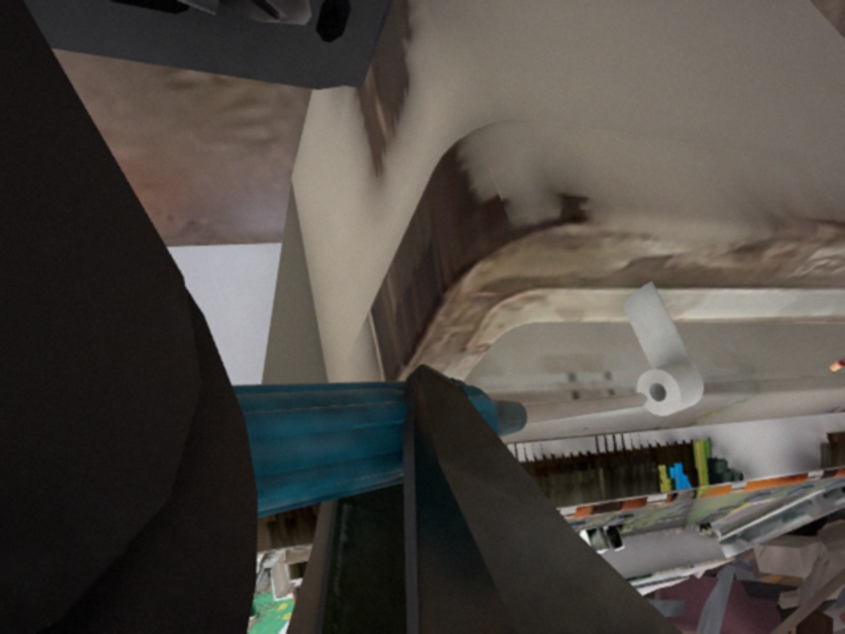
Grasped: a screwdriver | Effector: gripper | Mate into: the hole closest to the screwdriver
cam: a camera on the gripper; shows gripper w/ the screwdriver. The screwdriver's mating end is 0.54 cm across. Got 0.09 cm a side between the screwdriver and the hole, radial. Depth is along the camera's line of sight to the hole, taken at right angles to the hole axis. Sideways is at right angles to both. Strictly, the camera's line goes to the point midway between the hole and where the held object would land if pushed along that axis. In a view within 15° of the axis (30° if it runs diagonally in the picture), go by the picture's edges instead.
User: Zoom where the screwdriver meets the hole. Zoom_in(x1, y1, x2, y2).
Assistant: zoom_in(560, 330, 700, 470)
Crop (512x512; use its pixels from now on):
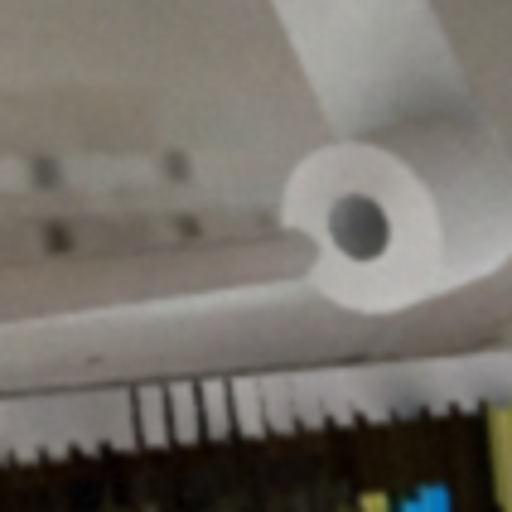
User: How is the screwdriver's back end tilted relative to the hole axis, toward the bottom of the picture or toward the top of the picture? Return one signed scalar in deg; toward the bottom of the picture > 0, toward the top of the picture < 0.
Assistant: -5
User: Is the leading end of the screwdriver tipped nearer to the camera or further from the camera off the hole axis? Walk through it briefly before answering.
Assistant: If it were straight, the screwdriver would be seen about 36° from end-on
It's seen about 21° from end-on
Its back end leans 36 - 21 = 15° nearer to the camera, so its leading end points further from the camera
Final answer: further
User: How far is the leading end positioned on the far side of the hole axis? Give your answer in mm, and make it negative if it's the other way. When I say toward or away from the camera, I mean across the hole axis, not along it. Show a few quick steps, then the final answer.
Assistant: Leading end at (314, 250), hole at (358, 227)
Gap along the axis ≈ 3.2 mm
Pushed straight in, it lands at (331, 244)
Its miss has a component of 31.8 px further from the camera
Scale that way ≈ 8.04 px/mm
Offset = 31.8 / 8.04 = 4.0 mm
Final answer: 4.0
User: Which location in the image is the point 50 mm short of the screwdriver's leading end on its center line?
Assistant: (102, 278)
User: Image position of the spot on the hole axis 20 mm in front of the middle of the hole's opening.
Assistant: (247, 266)
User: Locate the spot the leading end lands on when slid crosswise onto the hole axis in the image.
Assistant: (341, 233)
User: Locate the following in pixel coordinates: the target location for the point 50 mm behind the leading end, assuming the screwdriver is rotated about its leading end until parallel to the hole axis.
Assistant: (7, 361)
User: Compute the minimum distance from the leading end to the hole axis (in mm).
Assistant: 4.0 mm
